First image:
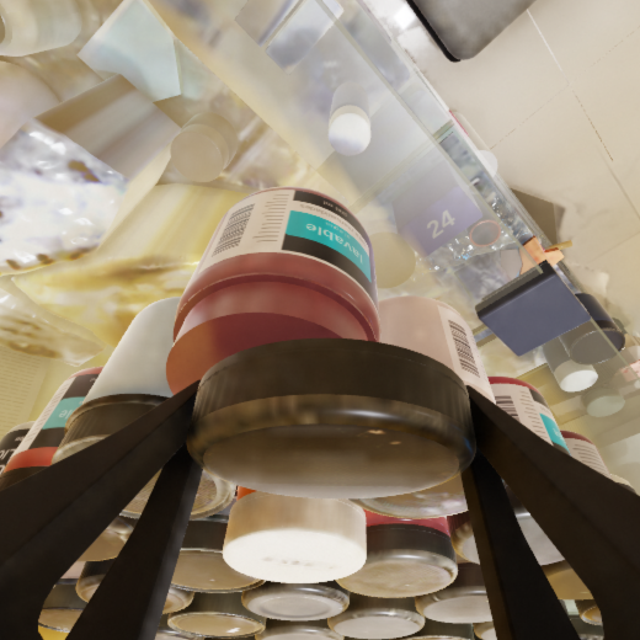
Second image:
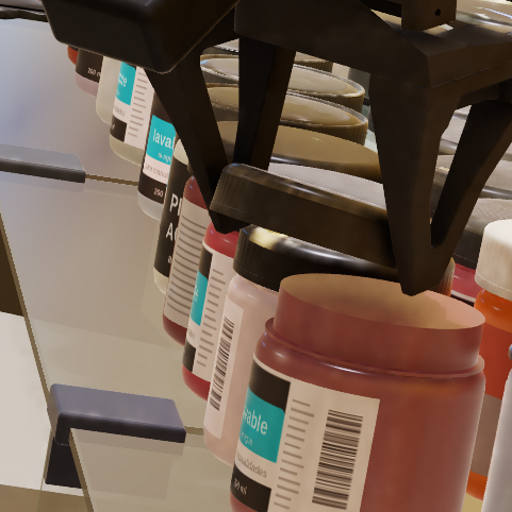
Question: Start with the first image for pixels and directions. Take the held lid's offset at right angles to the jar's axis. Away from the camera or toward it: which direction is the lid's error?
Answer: Toward the camera.
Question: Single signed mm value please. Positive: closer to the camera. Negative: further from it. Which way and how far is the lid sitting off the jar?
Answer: 10.5
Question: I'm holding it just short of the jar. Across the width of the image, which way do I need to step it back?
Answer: To the left.
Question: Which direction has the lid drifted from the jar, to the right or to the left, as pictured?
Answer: It has drifted to the right.
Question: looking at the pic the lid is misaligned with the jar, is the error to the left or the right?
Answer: to the right
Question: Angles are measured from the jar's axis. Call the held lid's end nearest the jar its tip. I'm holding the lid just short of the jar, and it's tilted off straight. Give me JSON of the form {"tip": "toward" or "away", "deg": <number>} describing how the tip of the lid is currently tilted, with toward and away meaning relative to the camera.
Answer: {"tip": "toward", "deg": 12}
